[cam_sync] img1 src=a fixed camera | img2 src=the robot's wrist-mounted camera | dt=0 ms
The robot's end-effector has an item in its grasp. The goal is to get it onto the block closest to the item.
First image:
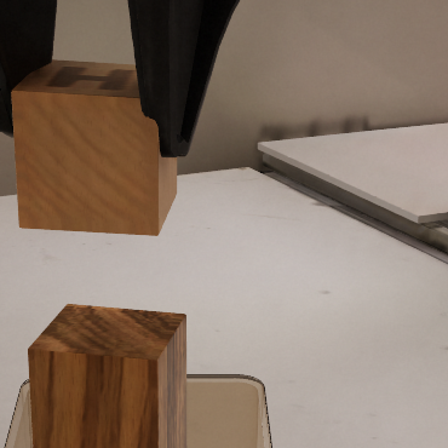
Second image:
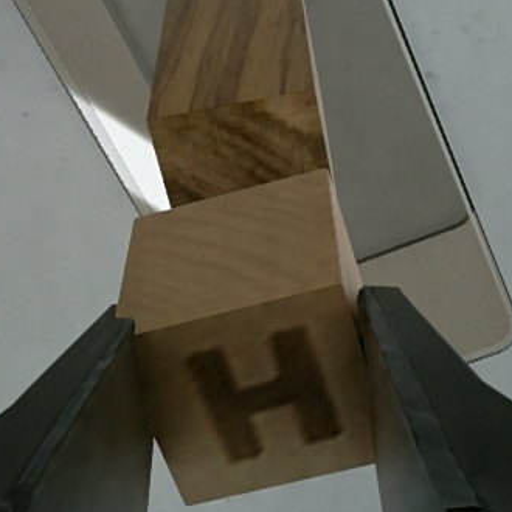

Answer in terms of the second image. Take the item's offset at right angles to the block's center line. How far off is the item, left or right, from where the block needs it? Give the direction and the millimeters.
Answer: 2 mm right
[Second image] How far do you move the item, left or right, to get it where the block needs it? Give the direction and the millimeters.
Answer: 2 mm left
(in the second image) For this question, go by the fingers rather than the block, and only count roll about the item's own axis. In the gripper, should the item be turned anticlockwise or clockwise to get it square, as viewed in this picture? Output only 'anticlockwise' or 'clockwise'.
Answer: clockwise
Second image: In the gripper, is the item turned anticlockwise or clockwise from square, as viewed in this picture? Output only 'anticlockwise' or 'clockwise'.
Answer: anticlockwise
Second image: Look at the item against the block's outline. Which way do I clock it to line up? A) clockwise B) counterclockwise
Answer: A
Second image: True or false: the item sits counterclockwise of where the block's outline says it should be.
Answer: True.
